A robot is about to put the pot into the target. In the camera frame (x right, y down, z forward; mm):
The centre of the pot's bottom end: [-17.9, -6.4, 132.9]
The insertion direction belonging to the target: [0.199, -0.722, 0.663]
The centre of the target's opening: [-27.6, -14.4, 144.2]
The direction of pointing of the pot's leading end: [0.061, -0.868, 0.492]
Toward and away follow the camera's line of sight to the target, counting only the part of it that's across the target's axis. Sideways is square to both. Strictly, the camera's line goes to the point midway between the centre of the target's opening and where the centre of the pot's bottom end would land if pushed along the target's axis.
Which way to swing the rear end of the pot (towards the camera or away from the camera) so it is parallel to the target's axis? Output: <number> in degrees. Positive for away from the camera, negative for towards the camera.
-8.9
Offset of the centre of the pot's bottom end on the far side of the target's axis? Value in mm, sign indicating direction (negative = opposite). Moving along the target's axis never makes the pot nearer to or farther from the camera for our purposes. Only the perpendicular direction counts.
-7.6
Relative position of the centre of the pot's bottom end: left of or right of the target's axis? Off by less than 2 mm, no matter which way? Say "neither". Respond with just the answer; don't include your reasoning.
Right
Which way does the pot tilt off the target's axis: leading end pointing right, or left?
Left
